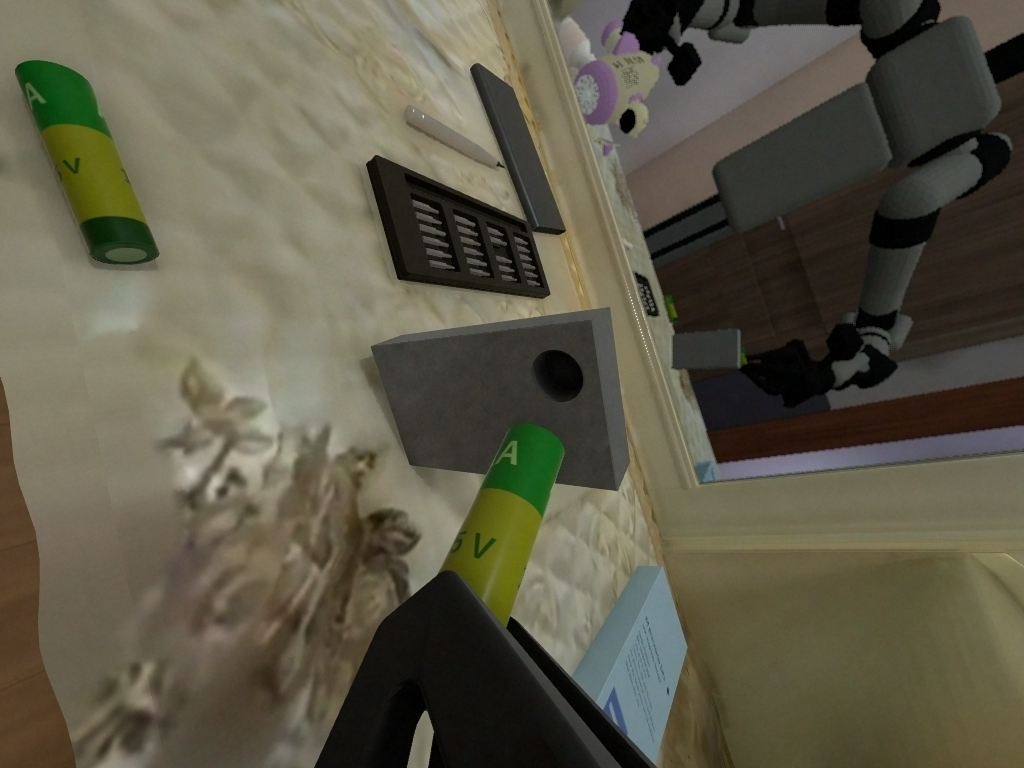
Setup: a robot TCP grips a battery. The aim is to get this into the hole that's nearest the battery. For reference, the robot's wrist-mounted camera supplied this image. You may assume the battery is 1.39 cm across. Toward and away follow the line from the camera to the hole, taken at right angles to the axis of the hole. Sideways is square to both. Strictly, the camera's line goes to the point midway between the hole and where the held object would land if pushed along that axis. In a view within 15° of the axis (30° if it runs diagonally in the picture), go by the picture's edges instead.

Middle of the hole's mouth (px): (556,376)
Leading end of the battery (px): (536,439)
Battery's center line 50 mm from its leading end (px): (427,705)
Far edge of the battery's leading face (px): (522,450)
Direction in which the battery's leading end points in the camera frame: [0.36, -0.66, 0.67]
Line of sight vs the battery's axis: 54°
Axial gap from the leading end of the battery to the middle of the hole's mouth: 30 mm
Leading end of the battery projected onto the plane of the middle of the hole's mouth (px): (579,391)
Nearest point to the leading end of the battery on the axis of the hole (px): (508,419)
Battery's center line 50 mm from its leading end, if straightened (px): (366,633)
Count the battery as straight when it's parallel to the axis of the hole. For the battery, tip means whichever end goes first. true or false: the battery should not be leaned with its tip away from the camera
false
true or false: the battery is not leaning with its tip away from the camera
true
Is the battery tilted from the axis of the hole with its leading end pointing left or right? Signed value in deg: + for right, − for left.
-16
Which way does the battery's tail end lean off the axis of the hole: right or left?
Right
